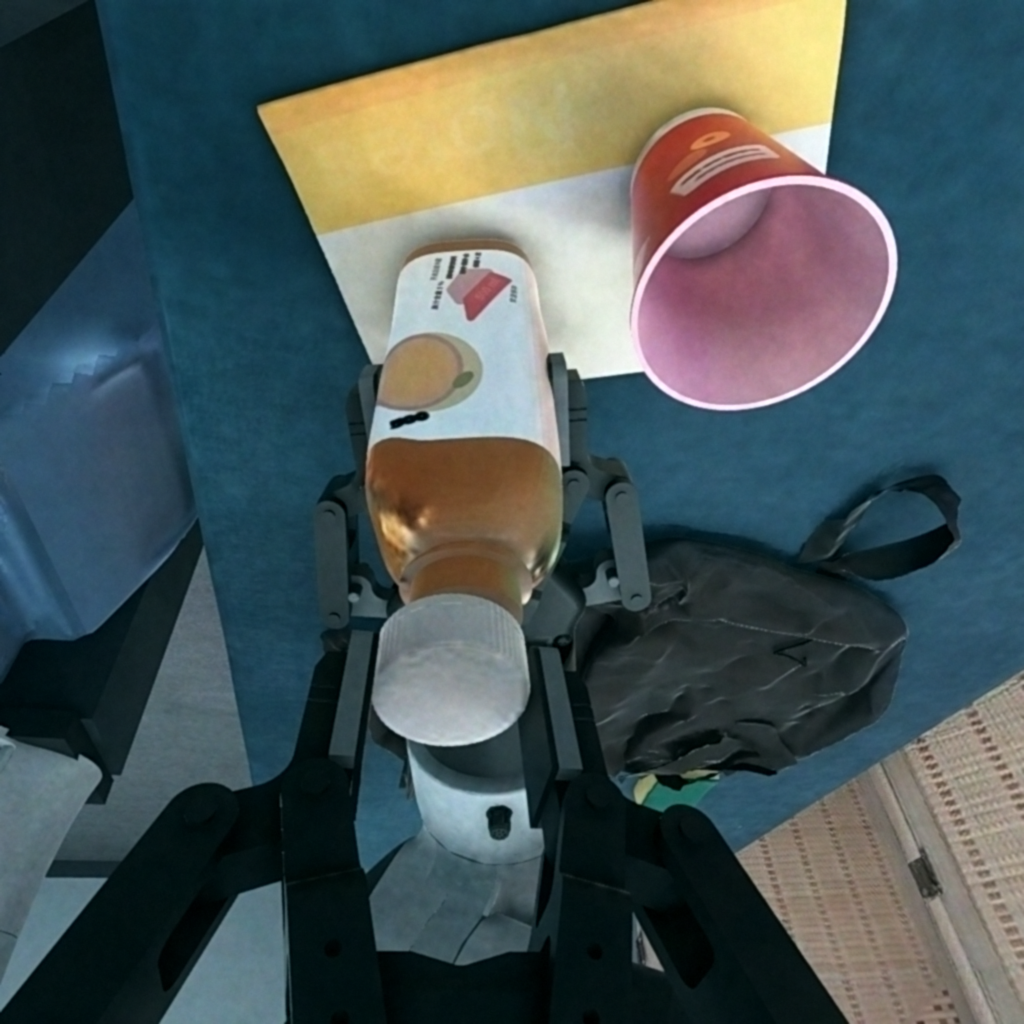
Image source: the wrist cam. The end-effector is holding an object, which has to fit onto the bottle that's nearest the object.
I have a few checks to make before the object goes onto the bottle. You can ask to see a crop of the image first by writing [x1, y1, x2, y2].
[280, 480, 570, 770]
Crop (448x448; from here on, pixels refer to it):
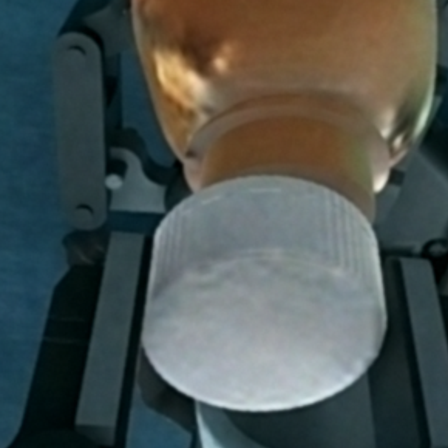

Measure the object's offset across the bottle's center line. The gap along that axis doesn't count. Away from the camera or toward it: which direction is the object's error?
Toward the camera.

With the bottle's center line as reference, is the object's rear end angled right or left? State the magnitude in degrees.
Right, 1.1°

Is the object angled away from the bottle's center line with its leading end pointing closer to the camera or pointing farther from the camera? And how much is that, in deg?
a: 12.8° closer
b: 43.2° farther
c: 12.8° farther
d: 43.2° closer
c

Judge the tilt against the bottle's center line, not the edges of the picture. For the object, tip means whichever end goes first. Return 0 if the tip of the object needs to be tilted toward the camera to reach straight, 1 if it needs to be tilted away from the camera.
0

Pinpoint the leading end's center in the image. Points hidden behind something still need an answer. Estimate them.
(265, 259)

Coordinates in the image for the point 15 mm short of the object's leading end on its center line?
(264, 329)

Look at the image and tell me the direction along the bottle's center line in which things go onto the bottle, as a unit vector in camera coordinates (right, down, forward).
[-0.04, -0.74, 0.67]

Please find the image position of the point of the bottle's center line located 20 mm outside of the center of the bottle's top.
(284, 318)

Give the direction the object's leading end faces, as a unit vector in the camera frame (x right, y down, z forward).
[-0.07, -0.57, 0.82]

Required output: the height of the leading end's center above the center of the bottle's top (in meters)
0.0101 m

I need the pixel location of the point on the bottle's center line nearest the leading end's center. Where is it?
(285, 265)

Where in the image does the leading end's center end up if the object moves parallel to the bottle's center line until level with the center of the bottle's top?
(266, 209)
